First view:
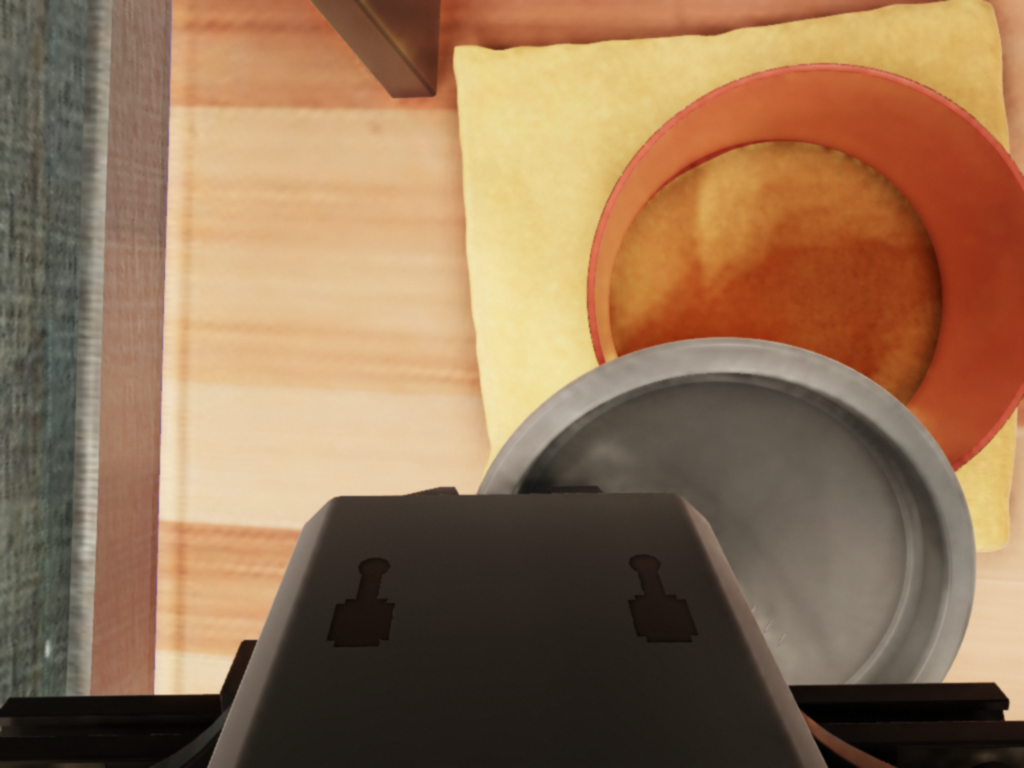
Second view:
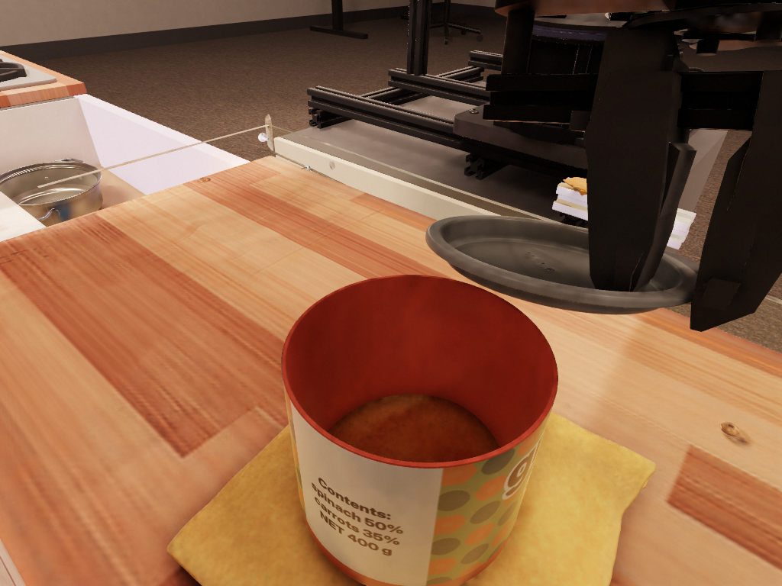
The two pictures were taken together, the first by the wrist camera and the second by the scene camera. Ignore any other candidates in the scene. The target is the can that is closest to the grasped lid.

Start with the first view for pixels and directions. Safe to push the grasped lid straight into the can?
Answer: Not yet. Swing the grasped lid's back end 4° left and 14° toward the top of the picture, pivoting on its leading end. Move the grasped lid 15 mm right and 37 mm toward the top of the picture. Then slide it straight in.
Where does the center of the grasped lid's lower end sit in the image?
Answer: [707, 565]
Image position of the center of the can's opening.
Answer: [813, 292]
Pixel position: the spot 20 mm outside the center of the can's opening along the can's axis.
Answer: [837, 285]
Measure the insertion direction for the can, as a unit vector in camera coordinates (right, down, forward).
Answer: [0.14, -0.04, 0.99]
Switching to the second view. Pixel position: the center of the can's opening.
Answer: [418, 349]
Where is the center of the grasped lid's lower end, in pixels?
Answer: [549, 272]
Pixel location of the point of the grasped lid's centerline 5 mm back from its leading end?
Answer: [553, 254]
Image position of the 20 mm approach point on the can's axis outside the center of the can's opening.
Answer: [424, 278]
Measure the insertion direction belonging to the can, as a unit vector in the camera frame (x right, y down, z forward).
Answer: [-0.03, 0.81, 0.59]
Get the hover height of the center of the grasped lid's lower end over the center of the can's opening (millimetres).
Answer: 9
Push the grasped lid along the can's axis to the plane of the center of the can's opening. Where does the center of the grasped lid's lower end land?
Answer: [541, 299]
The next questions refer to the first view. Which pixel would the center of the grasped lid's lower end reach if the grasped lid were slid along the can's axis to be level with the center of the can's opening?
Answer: [704, 552]
